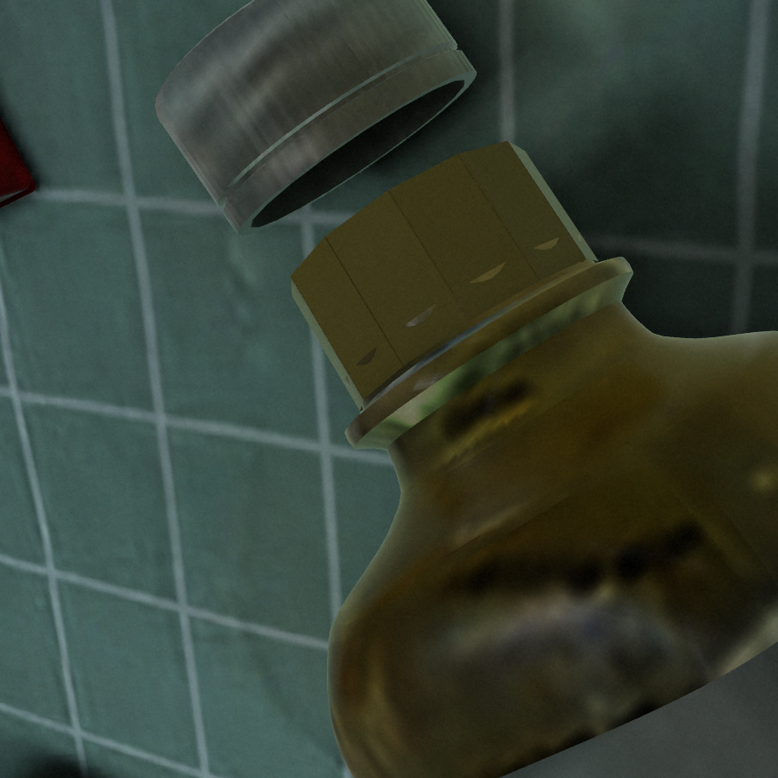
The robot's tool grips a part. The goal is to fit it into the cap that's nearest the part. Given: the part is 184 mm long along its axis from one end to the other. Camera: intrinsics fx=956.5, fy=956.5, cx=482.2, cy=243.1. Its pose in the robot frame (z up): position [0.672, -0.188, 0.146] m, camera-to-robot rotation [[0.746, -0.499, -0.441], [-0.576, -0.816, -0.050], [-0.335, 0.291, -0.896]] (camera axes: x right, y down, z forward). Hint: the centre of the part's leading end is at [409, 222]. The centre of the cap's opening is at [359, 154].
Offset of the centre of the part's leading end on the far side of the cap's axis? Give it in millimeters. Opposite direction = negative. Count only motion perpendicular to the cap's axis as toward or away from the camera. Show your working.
Leading end at [409, 222], cap at [359, 154]
Gap along the axis ≈ 12.6 mm
Pushed straight in, it lands at [354, 143]
Its miss has a component of 12.5 px to the near side
Scale that way ≈ 0.9 px/mm
Offset = 12.5 / 0.9 = 13.9 mm
So: -13.9
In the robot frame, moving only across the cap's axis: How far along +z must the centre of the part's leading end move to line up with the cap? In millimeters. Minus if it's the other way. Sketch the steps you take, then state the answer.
Move right ≈ -0.3 mm, along [0.87, -0.01, -0.49]
Move to the far side ≈ 13.9 mm, along [-0.49, -0.02, -0.87]
z: -0.3 × -0.49 + 13.9 × -0.87 = -11.9 mm
So: -11.9
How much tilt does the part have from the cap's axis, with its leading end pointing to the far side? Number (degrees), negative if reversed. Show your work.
If it were straight, the part would be seen about 88° from end-on
It's seen about 76° from end-on
Its tail end leans 88 - 76 = 12° to the near side, so its leading end points to the far side
So: +12
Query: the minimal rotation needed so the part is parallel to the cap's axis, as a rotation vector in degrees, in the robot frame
[12, 0, -4]
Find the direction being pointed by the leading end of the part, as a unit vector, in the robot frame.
[-0.06, 0.97, -0.23]
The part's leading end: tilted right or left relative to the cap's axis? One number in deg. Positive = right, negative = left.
+3
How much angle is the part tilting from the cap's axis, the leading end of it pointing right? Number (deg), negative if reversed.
+3
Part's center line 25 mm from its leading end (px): [511, 386]
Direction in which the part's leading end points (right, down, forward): [-0.53, -0.83, 0.19]
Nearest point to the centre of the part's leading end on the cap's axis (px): [409, 226]
